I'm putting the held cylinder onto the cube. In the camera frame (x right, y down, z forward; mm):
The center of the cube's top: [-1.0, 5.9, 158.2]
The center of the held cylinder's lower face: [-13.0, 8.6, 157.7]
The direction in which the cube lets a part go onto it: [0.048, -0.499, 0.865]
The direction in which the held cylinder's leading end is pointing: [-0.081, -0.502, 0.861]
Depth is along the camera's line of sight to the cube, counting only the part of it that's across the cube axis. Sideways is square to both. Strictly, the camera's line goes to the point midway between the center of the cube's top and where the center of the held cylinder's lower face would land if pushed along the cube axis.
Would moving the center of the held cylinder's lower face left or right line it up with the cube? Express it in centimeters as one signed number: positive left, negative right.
-1.1
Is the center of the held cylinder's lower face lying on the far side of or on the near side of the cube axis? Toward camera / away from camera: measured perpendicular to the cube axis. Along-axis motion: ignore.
far side
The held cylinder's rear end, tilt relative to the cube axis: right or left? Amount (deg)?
right, 7 deg
